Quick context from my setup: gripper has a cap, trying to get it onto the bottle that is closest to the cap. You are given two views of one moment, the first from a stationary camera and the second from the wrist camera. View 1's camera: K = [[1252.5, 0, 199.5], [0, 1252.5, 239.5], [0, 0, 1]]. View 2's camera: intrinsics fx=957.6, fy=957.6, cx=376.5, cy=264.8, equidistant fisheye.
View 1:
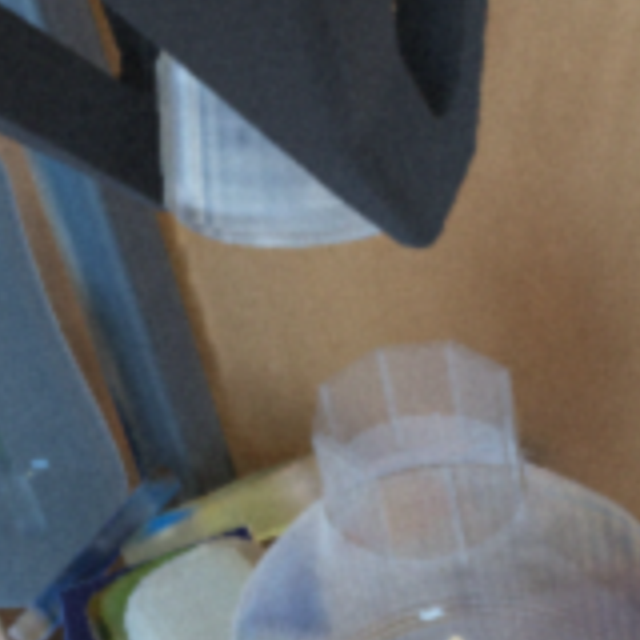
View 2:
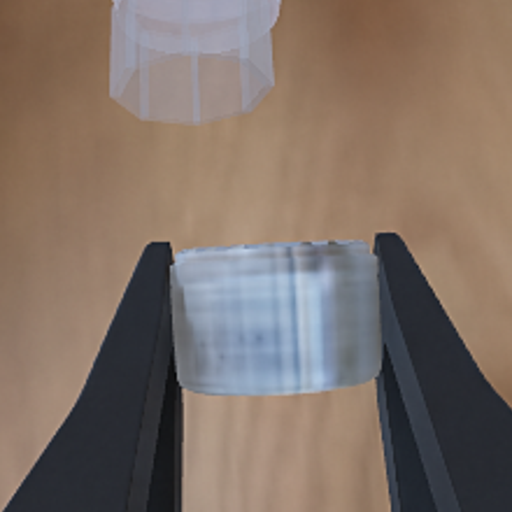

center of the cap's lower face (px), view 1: (298, 211)
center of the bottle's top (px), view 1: (410, 402)
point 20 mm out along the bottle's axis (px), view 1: (382, 259)
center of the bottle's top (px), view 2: (191, 90)
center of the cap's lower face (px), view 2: (272, 245)
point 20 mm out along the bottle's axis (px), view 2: (196, 219)
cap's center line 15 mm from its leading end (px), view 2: (278, 352)
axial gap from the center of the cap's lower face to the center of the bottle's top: 24 mm
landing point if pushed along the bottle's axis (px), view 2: (261, 91)
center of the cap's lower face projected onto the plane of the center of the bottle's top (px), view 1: (338, 379)
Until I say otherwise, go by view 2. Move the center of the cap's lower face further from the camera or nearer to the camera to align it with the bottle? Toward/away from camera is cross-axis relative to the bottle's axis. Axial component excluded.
nearer
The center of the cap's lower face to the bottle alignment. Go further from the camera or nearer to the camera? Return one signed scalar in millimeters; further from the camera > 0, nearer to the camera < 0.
-1
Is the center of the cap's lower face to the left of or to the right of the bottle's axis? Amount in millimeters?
right, 10 mm
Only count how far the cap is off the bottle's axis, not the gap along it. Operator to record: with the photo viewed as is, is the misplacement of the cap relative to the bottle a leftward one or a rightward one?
Rightward
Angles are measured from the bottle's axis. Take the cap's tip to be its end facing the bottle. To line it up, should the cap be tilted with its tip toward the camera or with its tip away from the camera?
Tilt it 16.5° with its tip away from the camera.
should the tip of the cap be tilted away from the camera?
yes
